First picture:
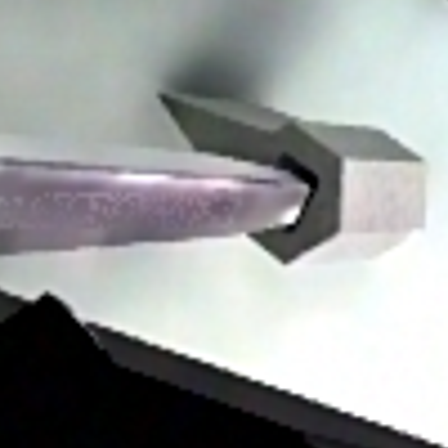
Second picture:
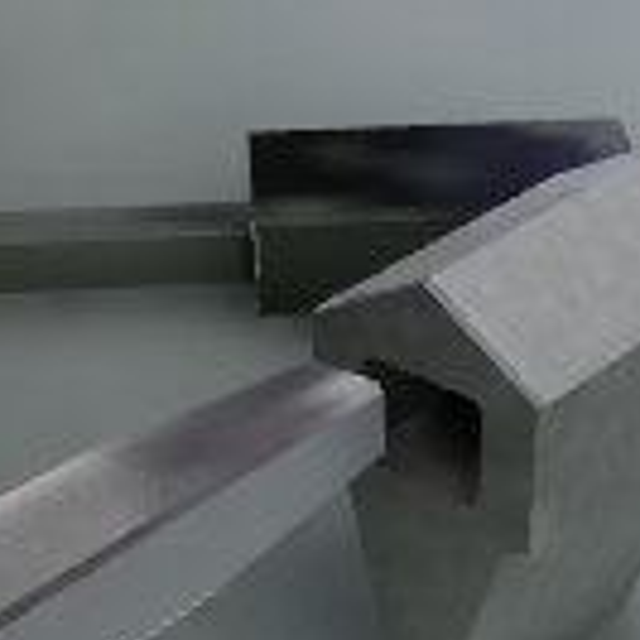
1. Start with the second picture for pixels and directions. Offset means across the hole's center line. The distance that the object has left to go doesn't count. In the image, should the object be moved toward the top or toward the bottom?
Bottom

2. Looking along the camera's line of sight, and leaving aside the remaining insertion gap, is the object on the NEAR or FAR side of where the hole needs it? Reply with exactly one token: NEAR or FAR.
NEAR
